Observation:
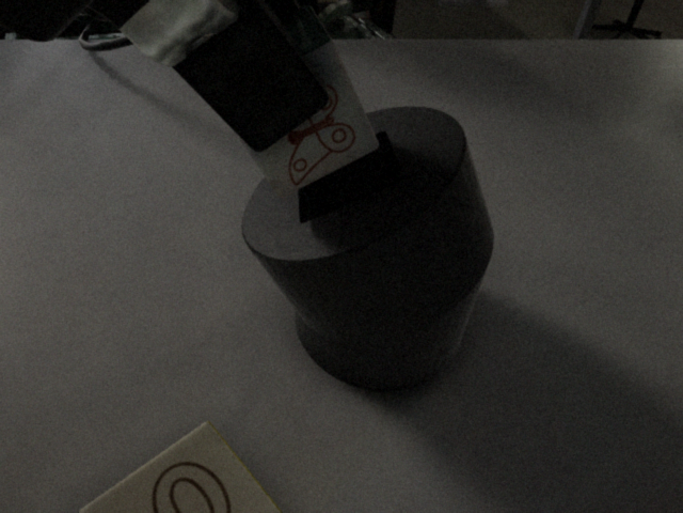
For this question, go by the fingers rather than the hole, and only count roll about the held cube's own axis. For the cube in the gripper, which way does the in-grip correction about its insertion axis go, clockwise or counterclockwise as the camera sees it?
clockwise
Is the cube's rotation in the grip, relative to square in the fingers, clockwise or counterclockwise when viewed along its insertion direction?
Counterclockwise
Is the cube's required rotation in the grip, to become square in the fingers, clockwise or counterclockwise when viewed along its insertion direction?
Clockwise
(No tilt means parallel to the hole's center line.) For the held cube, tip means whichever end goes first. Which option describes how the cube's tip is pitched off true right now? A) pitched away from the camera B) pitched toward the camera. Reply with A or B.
A
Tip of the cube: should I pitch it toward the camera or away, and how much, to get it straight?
Toward, 5.6°
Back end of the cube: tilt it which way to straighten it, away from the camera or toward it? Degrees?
Away from the camera, 5.6°
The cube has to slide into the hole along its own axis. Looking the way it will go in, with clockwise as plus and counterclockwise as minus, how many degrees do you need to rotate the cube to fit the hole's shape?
+5.4°
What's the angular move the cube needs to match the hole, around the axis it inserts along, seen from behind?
5.4 degrees clockwise
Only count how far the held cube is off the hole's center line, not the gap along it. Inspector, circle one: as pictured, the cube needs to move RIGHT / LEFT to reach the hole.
Right
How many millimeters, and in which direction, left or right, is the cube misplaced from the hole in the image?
3 mm, left
